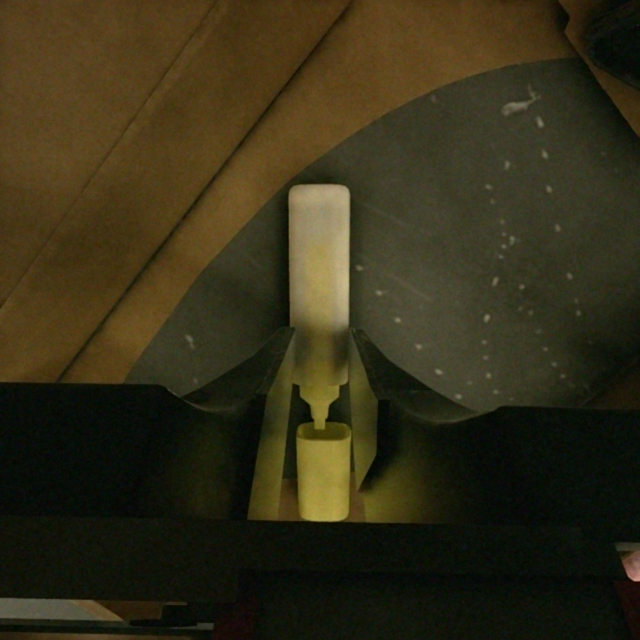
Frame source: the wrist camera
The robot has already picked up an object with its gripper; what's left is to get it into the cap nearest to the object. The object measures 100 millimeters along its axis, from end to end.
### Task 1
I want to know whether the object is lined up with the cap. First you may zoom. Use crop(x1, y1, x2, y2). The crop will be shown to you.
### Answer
crop(250, 360, 370, 480)
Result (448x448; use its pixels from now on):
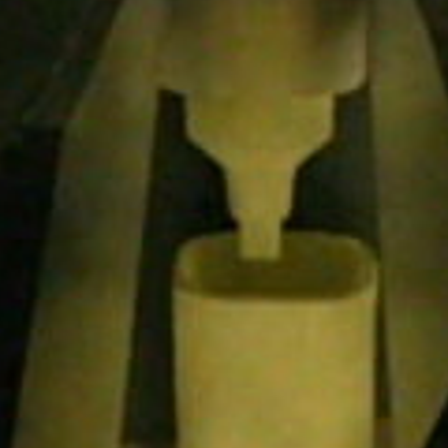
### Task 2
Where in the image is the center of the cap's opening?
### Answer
(274, 265)
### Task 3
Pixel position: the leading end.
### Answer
(259, 256)
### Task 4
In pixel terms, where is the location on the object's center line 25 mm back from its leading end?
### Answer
(259, 53)
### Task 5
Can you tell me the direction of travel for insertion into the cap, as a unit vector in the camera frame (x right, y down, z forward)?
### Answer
[0.01, 0.97, 0.25]
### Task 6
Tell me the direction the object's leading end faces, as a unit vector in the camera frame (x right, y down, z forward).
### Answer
[0.00, 0.98, 0.22]
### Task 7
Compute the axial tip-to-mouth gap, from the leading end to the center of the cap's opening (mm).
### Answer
2.2 mm
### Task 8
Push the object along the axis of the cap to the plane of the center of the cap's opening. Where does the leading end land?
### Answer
(259, 272)
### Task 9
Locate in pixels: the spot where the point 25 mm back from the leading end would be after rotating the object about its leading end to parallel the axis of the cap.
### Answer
(258, 55)
